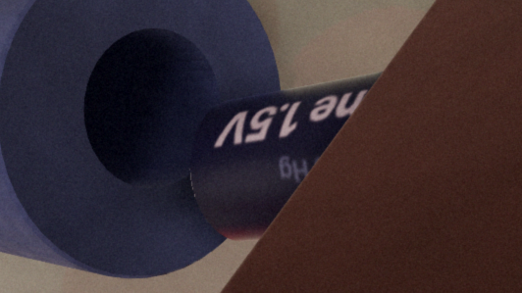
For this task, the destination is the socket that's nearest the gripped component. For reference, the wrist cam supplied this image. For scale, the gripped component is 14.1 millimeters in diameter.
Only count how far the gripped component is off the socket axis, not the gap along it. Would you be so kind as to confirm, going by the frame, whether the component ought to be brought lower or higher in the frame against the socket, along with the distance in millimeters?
Higher, 6 mm

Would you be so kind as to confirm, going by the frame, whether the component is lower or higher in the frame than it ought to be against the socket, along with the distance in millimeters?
Lower, 6 mm

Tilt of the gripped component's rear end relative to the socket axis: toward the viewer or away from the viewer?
away

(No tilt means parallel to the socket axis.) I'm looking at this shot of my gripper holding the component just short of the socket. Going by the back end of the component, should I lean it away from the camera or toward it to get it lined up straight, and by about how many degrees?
Toward the camera, 9.2°

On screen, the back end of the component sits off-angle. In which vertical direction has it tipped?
Up

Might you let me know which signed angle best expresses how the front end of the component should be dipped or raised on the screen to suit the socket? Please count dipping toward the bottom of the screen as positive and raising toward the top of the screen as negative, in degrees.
-7.6°

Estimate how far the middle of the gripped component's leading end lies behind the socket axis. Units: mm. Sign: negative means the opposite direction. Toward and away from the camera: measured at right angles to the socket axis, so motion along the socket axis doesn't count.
5

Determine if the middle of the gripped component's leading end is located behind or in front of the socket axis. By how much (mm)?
behind, 5 mm

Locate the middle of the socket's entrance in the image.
(156, 107)

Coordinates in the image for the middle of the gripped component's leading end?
(237, 170)

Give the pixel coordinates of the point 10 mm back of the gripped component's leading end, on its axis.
(314, 159)

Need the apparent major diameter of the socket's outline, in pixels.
160 px

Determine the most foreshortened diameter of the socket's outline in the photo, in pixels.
136 px

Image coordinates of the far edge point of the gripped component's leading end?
(282, 171)

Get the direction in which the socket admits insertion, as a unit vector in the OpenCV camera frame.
[-0.69, 0.08, 0.72]

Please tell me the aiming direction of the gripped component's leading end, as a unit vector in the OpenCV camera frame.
[-0.80, 0.19, 0.57]

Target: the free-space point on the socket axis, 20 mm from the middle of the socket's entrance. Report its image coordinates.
(280, 106)

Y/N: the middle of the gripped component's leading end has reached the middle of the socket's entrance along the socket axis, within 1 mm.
no

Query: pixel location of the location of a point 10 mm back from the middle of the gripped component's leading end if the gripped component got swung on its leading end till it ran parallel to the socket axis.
(302, 174)

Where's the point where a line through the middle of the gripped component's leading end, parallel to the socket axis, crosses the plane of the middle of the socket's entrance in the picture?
(191, 167)
